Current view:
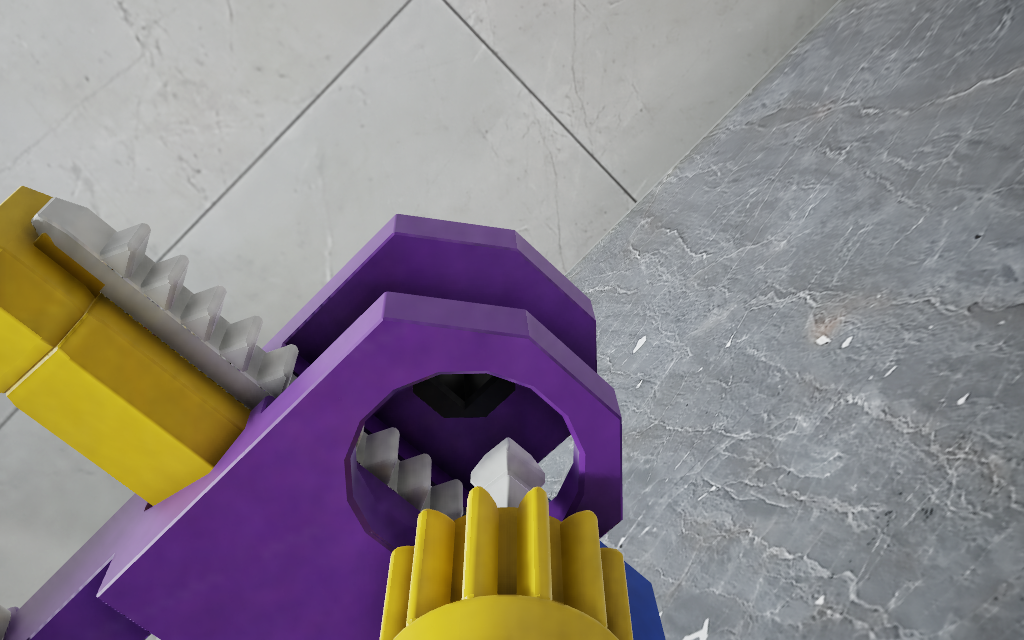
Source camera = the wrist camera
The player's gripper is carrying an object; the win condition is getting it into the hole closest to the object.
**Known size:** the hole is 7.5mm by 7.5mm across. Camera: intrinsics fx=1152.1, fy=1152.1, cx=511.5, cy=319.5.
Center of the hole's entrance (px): [463, 372]
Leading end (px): [508, 455]
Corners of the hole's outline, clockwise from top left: [426, 372], [463, 339], [500, 371], [463, 404]
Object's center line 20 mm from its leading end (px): [507, 560]
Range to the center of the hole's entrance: 16.8 cm
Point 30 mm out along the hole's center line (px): [466, 487]
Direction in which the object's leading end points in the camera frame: [0.00, -0.51, 0.86]
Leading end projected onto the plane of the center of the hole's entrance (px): [501, 383]

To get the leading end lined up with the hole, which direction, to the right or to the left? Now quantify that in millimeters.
5.5 mm left

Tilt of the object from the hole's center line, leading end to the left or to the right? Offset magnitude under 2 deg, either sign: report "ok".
Right

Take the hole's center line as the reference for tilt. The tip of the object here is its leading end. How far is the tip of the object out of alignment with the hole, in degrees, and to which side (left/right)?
3 degrees, right

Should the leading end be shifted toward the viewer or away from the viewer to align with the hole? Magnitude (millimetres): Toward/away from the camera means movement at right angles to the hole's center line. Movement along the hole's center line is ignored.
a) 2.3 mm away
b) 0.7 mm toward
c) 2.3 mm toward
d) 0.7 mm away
c

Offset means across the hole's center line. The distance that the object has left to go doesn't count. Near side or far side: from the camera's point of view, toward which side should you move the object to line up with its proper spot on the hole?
Near side

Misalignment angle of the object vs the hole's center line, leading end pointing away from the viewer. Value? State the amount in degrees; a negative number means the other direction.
-5

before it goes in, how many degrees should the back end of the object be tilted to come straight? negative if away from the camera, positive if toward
+5°
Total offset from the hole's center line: 5.9 mm
